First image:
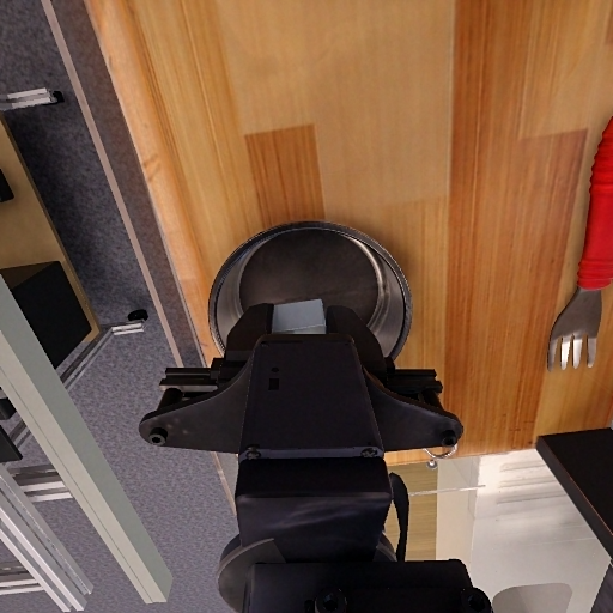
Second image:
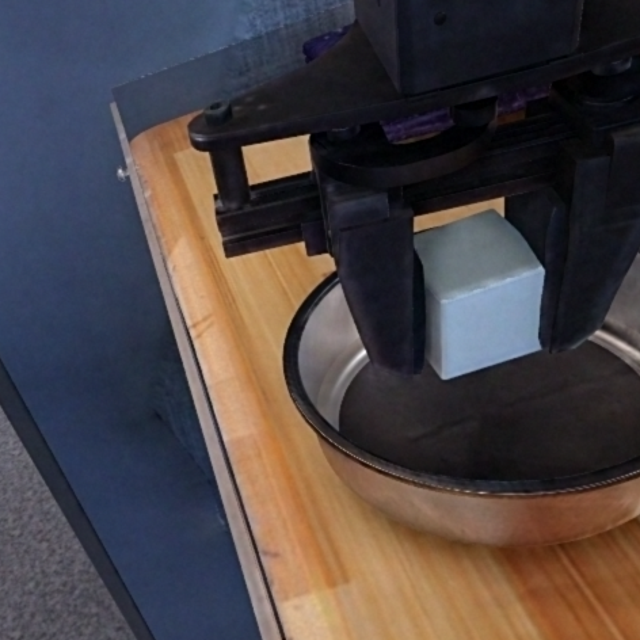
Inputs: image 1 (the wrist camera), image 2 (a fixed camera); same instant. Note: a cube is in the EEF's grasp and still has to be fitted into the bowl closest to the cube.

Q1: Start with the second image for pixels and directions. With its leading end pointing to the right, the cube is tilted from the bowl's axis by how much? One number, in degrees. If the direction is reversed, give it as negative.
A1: -1

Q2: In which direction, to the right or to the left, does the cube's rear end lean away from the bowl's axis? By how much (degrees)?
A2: Right, 1°

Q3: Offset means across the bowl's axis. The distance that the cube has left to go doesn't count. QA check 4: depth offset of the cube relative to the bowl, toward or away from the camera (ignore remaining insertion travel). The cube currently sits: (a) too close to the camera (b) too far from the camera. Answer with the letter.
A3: a

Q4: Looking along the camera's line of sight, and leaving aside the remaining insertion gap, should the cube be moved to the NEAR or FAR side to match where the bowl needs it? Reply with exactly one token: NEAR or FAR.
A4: FAR

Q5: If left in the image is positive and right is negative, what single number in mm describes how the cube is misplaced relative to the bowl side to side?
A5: +4.4 mm

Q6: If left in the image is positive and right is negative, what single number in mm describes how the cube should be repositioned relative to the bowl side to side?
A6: -4.4 mm

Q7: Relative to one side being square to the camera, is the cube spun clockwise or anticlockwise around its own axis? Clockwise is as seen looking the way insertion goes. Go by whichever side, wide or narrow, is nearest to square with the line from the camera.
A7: Anticlockwise

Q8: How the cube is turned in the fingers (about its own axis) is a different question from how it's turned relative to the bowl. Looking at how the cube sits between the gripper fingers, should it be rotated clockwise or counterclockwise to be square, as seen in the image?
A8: Clockwise

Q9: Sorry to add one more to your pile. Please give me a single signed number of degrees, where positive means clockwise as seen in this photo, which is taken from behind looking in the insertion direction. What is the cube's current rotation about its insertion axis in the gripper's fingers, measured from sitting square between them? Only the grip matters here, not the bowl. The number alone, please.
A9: -11
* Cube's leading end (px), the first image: (299, 324)
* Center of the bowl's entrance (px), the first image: (310, 322)
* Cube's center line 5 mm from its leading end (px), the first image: (300, 330)
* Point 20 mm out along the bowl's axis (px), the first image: (311, 345)
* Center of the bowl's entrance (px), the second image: (487, 331)
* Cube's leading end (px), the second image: (466, 333)
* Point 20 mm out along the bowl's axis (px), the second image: (488, 260)
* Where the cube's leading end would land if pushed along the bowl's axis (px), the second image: (466, 337)
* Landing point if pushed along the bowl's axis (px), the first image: (299, 323)
